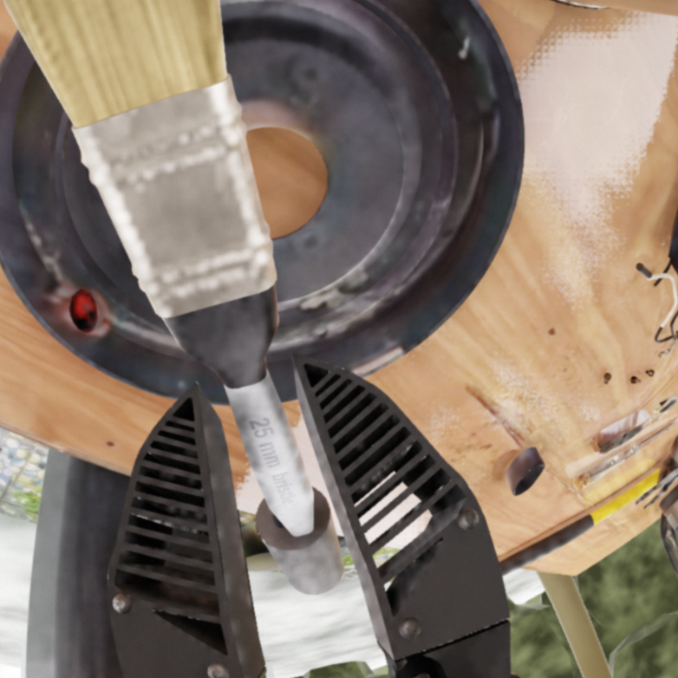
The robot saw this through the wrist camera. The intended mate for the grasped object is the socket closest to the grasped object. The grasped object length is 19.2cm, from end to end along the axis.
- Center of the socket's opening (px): (292, 515)
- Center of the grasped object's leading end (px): (301, 527)
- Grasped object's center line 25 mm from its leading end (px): (292, 503)
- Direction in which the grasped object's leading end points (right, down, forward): [0.17, 0.62, 0.76]
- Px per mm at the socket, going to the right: 2.5
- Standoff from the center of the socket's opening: 3.4 mm
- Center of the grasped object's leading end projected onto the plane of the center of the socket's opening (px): (303, 531)

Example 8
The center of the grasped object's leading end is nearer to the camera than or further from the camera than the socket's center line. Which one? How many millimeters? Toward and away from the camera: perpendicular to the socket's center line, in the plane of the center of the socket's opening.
Nearer, 8.4 mm

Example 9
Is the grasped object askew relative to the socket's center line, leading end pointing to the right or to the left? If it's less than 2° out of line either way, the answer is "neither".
neither

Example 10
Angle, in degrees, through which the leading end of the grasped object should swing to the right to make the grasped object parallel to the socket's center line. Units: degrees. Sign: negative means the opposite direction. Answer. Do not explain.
1

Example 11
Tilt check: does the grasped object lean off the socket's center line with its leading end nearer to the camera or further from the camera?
Further

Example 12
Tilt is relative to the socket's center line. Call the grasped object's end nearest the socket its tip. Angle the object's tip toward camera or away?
toward
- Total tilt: 6°
